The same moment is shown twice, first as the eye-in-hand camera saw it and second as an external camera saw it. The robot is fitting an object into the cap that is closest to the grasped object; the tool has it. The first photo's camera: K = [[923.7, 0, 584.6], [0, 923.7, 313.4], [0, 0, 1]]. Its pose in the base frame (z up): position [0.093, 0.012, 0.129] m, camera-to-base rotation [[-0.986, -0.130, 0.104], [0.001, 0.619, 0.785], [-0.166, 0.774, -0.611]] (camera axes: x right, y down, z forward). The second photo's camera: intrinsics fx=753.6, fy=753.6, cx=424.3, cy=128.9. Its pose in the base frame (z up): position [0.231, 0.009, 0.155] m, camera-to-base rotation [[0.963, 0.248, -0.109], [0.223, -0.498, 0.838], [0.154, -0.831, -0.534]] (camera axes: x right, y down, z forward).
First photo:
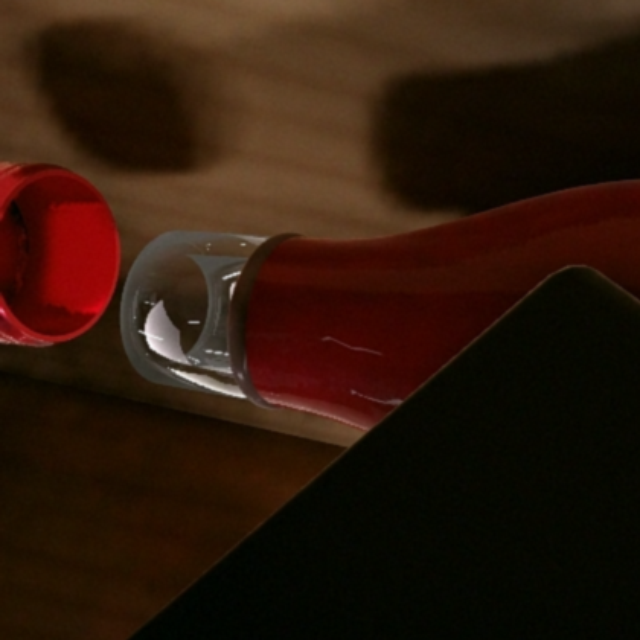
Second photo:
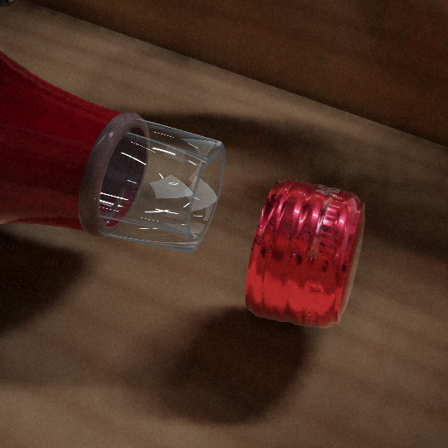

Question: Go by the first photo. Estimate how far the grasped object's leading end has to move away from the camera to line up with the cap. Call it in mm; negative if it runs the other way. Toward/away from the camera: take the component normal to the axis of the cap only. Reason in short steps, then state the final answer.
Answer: The first photo: leading end at (174, 307), cap at (60, 256)
The second photo: leading end at (205, 196), cap at (266, 244)
Let g be the gap along the axis, d the offset away from the first photo's camera, and s the offset downward in the first photo
s ≈ 6.7 mm
In the first photo it looks 16.1 mm out along the axis: 0.75 g + 0.66 d - 0.02 s = 16.1
In the second photo it looks 14.7 mm out along the axis: 0.98 g - 0.18 d + 0.02 s = 14.7
Solving: g = 16.0 mm, d = 6.4 mm
Final answer: -6.4
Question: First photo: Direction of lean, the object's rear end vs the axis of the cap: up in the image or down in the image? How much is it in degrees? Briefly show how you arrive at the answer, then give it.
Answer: Leading end at (174, 307)
30 mm back along its center line: (348, 329)
If it were straight, that would be at (351, 320)
The difference has a component of 8.2 px down in the image
At about 6.6 px/mm, that's 8.2 / 6.6 = 1.2 mm
Its rear end leans asin(1.2 / 30) = 2° that way, so its leading end points up in the image
Final answer: Down, 2 deg
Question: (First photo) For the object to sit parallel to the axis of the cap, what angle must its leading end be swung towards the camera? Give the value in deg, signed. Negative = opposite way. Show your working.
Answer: Leading end at (174, 307)
30 mm back along its center line: (348, 329)
If it were straight, that would be at (351, 320)
The difference has a component of 1.6 px towards the camera
At about 2.93 px/mm, that's 1.6 / 2.93 = 0.5 mm
Its rear end leans asin(0.5 / 30) = 1° that way, so its leading end points away from the camera
Final answer: 1
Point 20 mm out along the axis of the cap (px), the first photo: (175, 263)
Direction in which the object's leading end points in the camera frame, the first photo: [-0.97, -0.11, 0.21]
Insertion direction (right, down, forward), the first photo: [-0.98, -0.07, 0.20]
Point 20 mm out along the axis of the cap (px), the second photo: (170, 224)
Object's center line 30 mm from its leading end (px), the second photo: (68, 162)
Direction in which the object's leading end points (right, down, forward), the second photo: [0.97, 0.24, 0.00]
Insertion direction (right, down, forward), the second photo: [0.98, 0.20, -0.01]
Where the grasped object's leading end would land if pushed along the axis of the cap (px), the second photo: (278, 212)
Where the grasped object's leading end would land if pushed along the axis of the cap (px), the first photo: (86, 300)
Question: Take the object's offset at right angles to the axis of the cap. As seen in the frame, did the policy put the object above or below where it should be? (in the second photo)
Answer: Above
